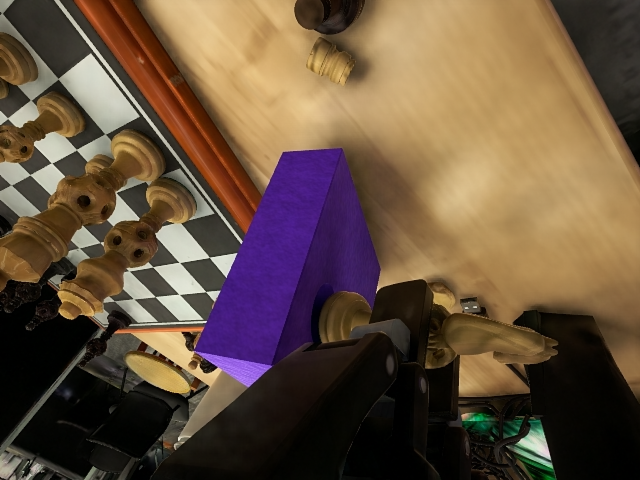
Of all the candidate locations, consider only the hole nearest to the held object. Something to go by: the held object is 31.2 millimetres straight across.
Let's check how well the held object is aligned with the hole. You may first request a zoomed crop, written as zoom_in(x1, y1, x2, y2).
zoom_in(270, 120, 630, 480)
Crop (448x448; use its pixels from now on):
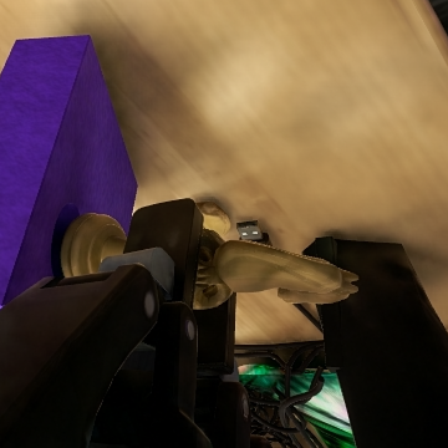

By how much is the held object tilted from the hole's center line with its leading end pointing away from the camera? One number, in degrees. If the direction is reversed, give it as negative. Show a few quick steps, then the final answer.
If it were straight, the held object would be seen about 72° from end-on
It's seen about 47° from end-on
Its tail end leans 72 - 47 = 25° closer to the camera, so its leading end points farther from the camera
Final answer: +25

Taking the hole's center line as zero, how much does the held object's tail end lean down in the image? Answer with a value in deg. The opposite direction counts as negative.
-1

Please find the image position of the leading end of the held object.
(88, 254)

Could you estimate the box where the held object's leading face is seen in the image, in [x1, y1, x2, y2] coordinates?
[58, 212, 114, 296]

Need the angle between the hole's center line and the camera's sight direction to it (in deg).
69°

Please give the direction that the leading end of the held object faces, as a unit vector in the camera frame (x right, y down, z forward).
[-0.69, 0.09, 0.72]

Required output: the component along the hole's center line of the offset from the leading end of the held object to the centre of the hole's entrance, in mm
8.8 mm

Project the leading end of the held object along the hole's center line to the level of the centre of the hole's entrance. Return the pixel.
(66, 251)
